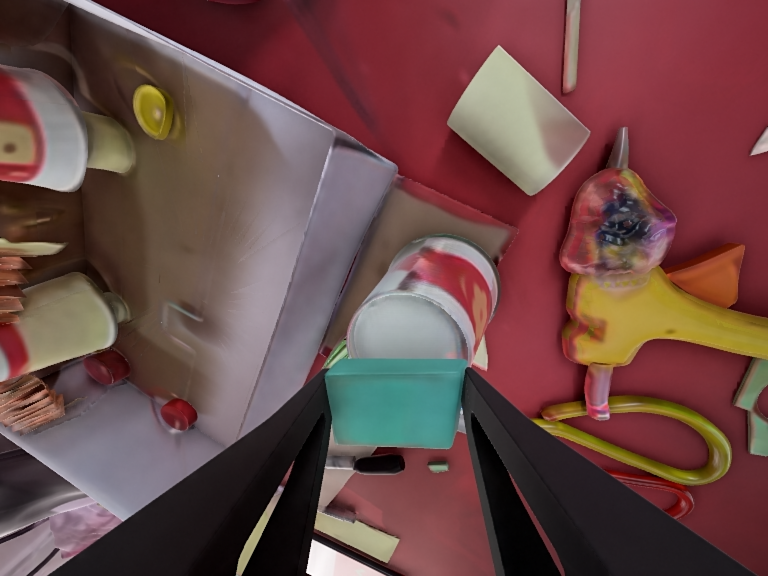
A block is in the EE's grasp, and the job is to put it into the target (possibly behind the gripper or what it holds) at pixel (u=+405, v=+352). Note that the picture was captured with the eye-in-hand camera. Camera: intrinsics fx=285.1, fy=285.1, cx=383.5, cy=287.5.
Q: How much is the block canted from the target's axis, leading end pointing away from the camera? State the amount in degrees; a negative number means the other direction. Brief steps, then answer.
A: Leading end at (401, 396)
10 mm back along its center line: (401, 420)
If it were straight, that would be at (394, 416)
The difference has a component of 1.7 px further from the camera
At about 2.09 px/mm, that's 1.7 / 2.09 = 0.8 mm
Its back end leans asin(0.8 / 10) = 5° that way, so its leading end points nearer to the camera
Answer: -5
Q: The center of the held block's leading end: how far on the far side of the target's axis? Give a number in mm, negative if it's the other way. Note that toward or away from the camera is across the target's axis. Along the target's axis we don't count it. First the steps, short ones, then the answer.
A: Leading end at (401, 396), target at (405, 352)
Gap along the axis ≈ 13.0 mm
Pushed straight in, it lands at (408, 376)
Its miss has a component of 20.8 px further from the camera
Scale that way ≈ 1.95 px/mm
Offset = 20.8 / 1.95 = 10.7 mm
Answer: 10.7
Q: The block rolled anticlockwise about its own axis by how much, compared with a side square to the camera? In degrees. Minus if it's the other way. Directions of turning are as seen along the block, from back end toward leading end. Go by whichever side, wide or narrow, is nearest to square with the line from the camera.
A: -1
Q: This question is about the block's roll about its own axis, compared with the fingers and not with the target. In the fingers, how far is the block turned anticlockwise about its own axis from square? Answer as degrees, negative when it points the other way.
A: -1
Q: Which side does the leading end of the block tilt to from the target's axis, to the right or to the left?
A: left
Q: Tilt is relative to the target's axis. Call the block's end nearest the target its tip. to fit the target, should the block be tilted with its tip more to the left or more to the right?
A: right
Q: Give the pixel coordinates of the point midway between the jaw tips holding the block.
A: (396, 380)
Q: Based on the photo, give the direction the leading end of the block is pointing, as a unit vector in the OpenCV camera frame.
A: [0.04, -0.49, 0.87]
